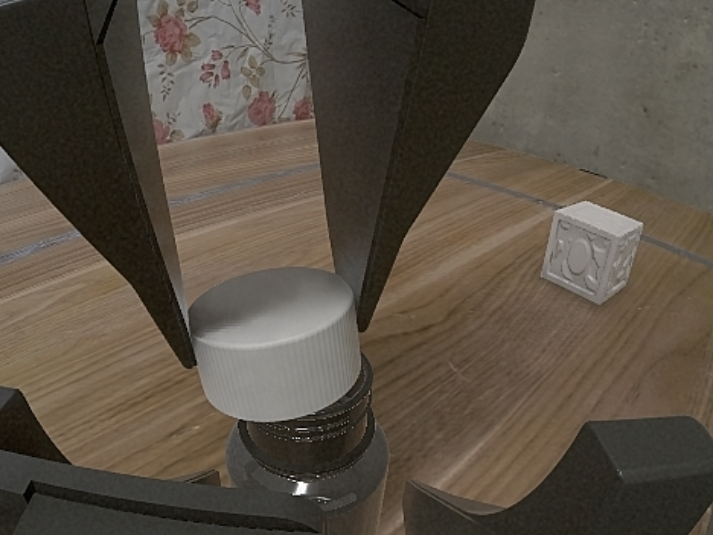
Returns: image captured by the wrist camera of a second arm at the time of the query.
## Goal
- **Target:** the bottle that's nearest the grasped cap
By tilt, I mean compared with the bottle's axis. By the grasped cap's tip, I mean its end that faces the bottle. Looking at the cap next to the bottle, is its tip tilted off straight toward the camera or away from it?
Its tip is tilted off toward the camera.
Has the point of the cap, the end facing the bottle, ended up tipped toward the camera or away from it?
Toward the camera
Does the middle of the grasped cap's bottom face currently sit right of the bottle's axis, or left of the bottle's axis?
Left
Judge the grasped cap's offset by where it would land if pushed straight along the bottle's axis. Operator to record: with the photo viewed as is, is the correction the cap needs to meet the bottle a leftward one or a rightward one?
Rightward
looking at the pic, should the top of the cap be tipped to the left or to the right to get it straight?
right
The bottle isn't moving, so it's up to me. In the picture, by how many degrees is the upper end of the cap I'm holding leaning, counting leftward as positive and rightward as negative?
8°
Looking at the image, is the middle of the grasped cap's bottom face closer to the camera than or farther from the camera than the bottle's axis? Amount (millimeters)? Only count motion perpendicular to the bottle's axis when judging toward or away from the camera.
5.0 mm closer
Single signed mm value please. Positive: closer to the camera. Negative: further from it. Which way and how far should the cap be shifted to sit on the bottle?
-5.0
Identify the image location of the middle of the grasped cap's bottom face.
(281, 370)
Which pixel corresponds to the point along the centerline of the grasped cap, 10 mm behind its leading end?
(274, 333)
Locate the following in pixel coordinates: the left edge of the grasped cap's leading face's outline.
(204, 379)
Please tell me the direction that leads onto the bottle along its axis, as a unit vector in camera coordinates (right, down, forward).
[-0.04, 0.87, 0.49]
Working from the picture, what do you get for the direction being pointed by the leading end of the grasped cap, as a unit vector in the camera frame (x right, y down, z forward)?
[0.10, 0.90, 0.43]
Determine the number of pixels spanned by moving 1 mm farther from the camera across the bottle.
2.5
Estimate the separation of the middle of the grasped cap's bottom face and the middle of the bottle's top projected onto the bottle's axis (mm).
3.7
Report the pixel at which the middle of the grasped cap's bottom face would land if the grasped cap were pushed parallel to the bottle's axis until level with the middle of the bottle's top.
(281, 382)
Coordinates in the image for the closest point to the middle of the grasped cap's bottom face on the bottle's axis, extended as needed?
(306, 357)
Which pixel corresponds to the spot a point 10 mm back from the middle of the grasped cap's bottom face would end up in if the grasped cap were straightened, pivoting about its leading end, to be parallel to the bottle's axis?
(280, 335)
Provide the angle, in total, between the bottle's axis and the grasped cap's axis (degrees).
9
